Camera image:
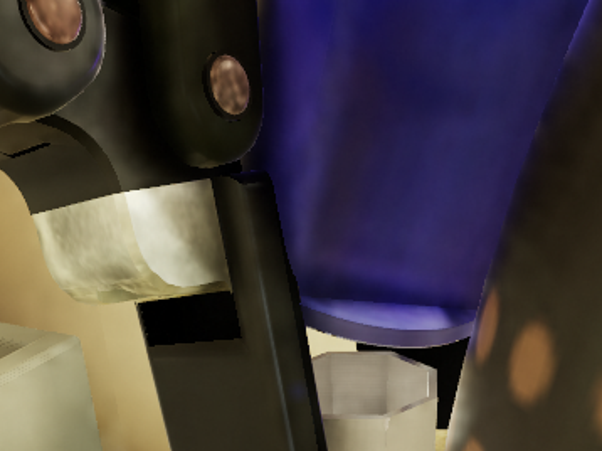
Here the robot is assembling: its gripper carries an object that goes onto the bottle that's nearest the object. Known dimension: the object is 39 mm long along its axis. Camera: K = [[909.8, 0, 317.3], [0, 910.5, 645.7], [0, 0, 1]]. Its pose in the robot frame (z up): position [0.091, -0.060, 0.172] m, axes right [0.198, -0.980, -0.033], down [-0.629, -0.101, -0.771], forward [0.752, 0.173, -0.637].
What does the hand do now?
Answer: Swing the object's back end 14° left and 7° away from the camera, pivoting on its leading end. Then slide it straight on.
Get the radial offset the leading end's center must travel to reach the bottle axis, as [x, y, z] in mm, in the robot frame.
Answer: [0.3, 0.3, 0.0]
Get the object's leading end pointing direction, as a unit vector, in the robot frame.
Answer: [0.07, 0.26, -0.96]
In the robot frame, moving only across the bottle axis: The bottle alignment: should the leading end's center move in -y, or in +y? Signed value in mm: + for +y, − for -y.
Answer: 0
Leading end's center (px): x=356, y=275
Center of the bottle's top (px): x=355, y=382
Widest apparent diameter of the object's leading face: 278 px
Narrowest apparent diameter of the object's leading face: 121 px
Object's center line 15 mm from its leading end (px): x=387, y=149
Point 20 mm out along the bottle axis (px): x=354, y=227
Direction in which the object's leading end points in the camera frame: [-0.21, 0.67, 0.71]
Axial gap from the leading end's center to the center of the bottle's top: 14 mm
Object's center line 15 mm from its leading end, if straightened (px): x=356, y=141
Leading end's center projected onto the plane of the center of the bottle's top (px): x=357, y=383
